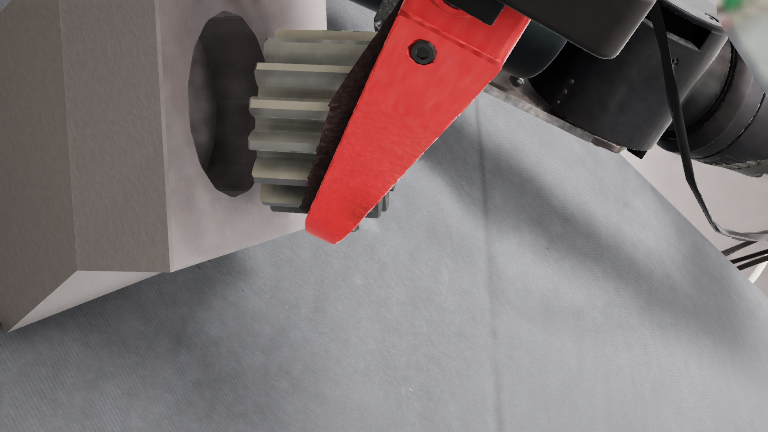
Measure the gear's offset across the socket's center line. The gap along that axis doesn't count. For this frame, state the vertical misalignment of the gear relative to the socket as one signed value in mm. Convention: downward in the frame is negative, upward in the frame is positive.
-4.0 mm
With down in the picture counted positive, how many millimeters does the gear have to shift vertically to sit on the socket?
-4.0 mm
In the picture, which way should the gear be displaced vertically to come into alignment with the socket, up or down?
Up
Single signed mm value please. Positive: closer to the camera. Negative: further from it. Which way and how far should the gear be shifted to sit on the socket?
3.0
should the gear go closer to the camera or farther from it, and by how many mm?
closer to the camera, 3.0 mm
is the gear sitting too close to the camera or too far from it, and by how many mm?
too far from the camera, 3.0 mm
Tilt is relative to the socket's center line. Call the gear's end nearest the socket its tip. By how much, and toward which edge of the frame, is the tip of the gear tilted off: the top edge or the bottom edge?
4° toward the top edge
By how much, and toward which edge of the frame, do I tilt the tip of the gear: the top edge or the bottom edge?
4° toward the bottom edge
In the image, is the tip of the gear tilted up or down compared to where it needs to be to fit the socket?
up
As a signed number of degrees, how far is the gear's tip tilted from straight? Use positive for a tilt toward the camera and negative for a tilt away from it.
+7°
